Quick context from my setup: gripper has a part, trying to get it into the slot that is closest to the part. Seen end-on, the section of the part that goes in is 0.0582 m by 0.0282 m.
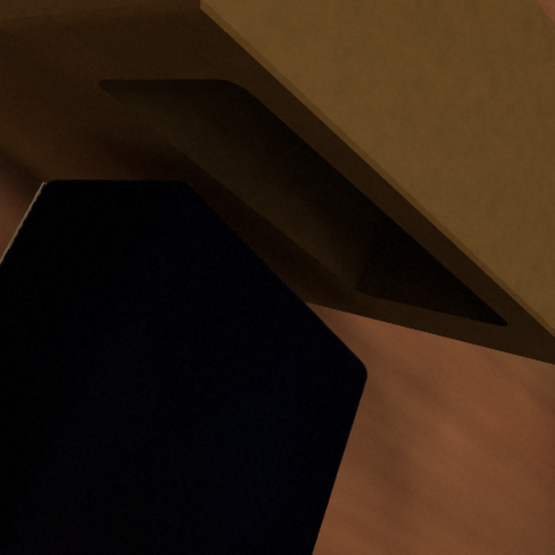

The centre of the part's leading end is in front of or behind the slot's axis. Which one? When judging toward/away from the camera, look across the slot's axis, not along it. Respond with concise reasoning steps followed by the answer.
Leading end at (222, 274), slot at (310, 209)
Gap along the axis ≈ 7.5 mm
Pushed straight in, it lands at (243, 232)
Its miss has a component of 50.8 px away from the viewer
Scale that way ≈ 1.78 px/mm
Offset = 50.8 / 1.78 = 28.5 mm
Answer: behind
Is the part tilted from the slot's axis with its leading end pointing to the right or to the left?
left
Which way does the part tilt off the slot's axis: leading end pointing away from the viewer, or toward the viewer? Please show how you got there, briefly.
If it were straight, the part would be seen about 79° from end-on
It's seen about 70° from end-on
Its rear end leans 79 - 70 = 9° toward the viewer, so its leading end points away from the viewer
Answer: away
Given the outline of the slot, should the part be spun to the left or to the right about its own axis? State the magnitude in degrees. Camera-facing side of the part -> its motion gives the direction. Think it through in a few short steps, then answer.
Across its leading end, its midline runs from (158, 268) to (293, 281)
Matched to the slot, that would run from (166, 275) to (285, 274)
So it's rolled about 9° to the right
Answer: left, 9°
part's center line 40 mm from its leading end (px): (115, 533)
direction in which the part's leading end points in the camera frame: [0.35, -0.80, 0.48]
